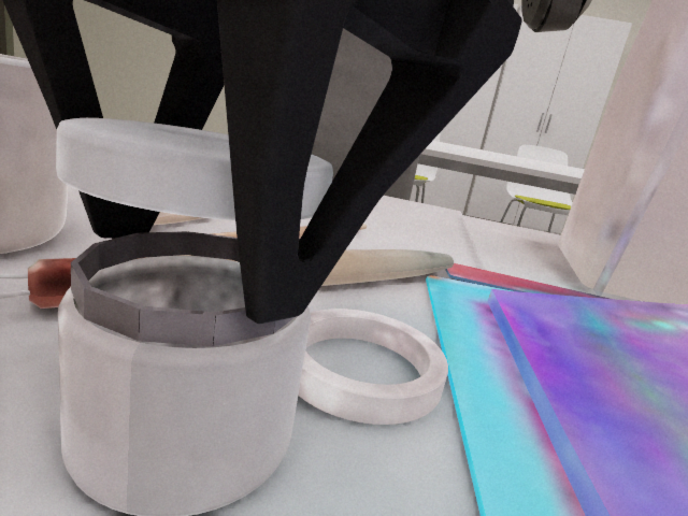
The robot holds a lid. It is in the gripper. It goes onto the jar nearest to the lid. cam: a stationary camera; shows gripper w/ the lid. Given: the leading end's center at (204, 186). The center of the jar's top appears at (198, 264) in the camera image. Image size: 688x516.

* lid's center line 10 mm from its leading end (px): (208, 144)
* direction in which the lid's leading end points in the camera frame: [-0.18, 0.94, 0.29]
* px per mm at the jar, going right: 4.2
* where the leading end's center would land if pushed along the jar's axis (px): (198, 259)
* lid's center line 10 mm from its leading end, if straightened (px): (207, 144)
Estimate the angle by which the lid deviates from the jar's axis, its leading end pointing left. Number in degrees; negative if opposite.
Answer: 1
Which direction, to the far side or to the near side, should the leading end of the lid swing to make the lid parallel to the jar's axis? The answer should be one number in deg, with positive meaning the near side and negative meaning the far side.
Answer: -1
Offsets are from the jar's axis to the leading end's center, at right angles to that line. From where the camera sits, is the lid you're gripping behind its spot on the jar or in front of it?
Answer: Behind
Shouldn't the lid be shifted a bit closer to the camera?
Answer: Yes
